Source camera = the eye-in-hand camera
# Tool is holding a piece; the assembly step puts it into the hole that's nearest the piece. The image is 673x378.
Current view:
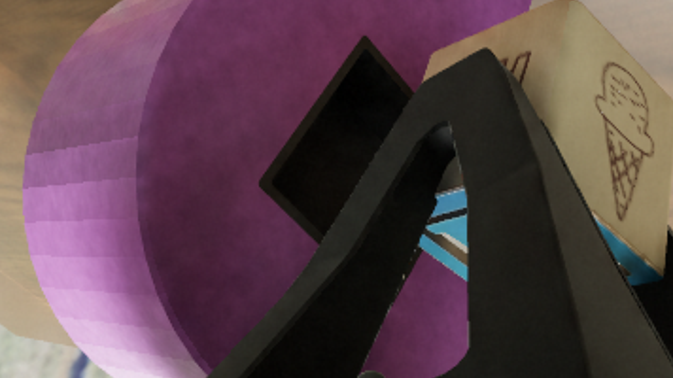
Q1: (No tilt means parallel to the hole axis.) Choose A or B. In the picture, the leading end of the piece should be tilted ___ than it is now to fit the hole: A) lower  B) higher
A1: B
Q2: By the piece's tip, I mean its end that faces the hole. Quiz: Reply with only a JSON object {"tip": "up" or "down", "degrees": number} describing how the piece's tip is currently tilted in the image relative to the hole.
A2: {"tip": "down", "degrees": 9.9}
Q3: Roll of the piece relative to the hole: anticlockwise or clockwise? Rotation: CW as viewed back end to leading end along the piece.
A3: Anticlockwise
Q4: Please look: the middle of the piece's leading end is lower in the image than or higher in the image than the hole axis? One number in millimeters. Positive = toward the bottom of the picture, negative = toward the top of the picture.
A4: 2.8
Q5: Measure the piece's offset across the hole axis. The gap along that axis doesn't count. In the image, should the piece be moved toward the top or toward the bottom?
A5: Top
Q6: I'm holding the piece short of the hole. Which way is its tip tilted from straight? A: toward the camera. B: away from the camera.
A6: A
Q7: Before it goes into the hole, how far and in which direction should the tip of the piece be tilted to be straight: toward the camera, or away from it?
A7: 3.3° away from the camera
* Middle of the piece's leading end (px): (464, 181)
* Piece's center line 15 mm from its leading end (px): (538, 159)
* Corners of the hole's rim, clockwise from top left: (365, 47), (462, 161), (387, 298), (270, 182)
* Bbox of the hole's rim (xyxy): [270, 47, 462, 298]
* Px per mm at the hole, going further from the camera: 4.4
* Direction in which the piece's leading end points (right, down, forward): [-0.74, 0.30, 0.60]
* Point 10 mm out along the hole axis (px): (415, 168)
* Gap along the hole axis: 21.5 mm
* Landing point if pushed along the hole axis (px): (376, 187)
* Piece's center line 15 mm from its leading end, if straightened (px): (537, 176)
